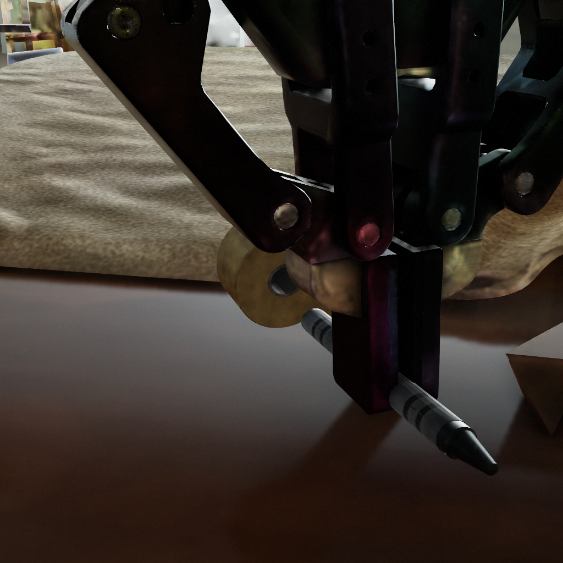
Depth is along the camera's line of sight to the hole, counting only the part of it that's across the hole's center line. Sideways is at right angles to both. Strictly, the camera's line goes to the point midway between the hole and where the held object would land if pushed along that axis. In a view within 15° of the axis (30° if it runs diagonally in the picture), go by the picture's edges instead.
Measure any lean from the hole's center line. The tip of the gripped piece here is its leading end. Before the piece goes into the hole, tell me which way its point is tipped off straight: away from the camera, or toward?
Away

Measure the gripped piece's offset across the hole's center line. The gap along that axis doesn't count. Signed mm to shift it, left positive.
-2 mm

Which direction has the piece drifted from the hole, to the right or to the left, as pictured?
It has drifted to the left.

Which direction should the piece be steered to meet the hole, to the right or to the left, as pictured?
It should be steered to the right.
